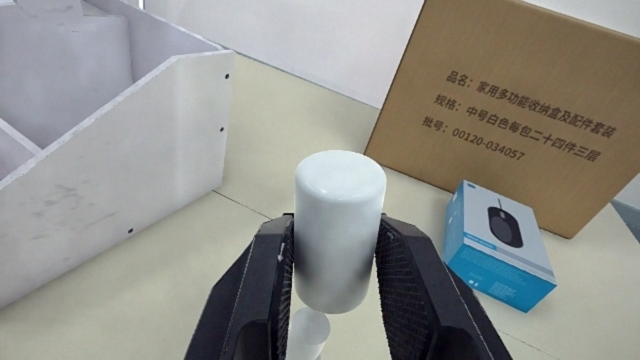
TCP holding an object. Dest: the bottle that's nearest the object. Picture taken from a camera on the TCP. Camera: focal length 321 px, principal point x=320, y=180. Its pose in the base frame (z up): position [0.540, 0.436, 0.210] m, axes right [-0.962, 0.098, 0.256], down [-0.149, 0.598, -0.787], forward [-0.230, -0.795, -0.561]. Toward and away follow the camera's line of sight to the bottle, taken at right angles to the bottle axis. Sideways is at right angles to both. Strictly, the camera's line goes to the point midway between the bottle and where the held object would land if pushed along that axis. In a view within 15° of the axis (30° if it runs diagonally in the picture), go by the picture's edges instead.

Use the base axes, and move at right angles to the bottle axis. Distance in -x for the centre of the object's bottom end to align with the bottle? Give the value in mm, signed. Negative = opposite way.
-1
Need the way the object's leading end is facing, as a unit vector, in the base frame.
[-0.21, 0.06, -0.98]
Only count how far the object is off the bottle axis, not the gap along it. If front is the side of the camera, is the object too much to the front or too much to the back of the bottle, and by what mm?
Too much to the back, 2 mm.
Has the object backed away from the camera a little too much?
Yes
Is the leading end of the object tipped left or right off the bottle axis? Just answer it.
Right
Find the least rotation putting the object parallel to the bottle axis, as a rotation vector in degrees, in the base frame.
[-3, -12, 0]
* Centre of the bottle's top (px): x=311, y=323
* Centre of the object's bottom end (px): x=331, y=281
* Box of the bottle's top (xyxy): [291, 305, 331, 343]
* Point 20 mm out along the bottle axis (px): x=326, y=290
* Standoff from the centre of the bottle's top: 23 mm
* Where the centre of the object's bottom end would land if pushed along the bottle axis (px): x=313, y=320
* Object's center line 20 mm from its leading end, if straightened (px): x=350, y=239
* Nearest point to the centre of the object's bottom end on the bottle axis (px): x=329, y=285
